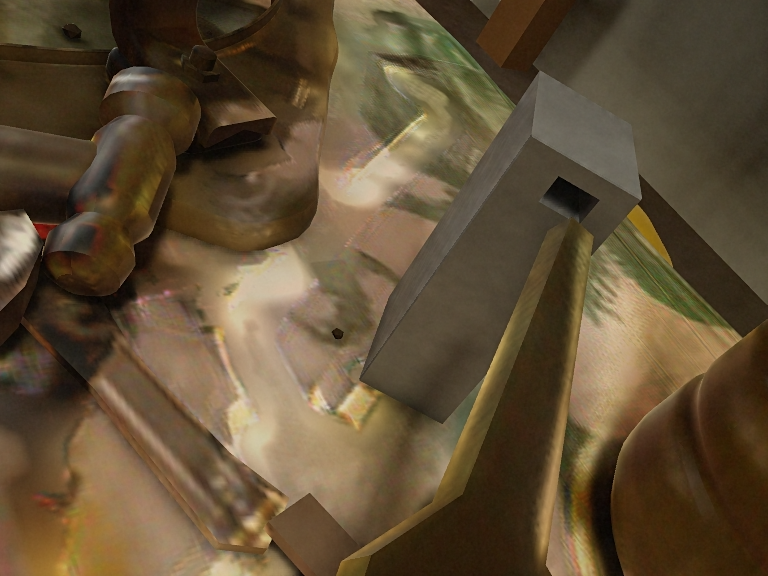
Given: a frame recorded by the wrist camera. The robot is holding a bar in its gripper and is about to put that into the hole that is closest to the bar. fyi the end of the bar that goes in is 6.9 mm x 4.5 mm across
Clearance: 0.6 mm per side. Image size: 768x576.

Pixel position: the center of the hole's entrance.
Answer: [569, 200]
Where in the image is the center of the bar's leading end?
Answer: [570, 232]
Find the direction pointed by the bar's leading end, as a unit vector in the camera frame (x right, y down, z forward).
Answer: [0.34, -0.66, 0.67]
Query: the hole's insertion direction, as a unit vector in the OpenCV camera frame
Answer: [0.22, -0.58, 0.79]
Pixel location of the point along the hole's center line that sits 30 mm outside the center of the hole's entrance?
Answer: [566, 309]
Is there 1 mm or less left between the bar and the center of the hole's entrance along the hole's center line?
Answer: no
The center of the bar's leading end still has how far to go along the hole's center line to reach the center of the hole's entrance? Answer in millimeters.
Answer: 15.2 mm
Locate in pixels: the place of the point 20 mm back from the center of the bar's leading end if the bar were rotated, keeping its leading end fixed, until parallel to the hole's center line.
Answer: [569, 315]
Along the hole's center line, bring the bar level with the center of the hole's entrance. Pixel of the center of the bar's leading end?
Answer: [571, 184]
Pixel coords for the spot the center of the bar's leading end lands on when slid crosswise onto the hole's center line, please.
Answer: [567, 249]
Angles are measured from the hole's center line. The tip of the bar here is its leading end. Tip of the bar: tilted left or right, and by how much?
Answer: Right by 8°
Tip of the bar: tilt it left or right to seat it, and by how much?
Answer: Left by 8°
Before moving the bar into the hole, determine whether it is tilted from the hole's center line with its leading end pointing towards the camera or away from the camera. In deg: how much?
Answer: 7° towards
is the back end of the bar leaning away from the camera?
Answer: yes
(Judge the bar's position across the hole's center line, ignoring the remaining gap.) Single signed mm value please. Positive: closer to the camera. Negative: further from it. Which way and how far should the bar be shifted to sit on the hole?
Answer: -3.0
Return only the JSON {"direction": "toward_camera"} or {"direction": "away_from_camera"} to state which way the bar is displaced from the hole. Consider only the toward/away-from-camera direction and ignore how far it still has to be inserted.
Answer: {"direction": "toward_camera"}
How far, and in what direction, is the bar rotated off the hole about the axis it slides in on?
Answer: 16 degrees clockwise
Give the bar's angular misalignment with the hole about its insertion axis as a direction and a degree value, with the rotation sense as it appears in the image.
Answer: clockwise 16 deg
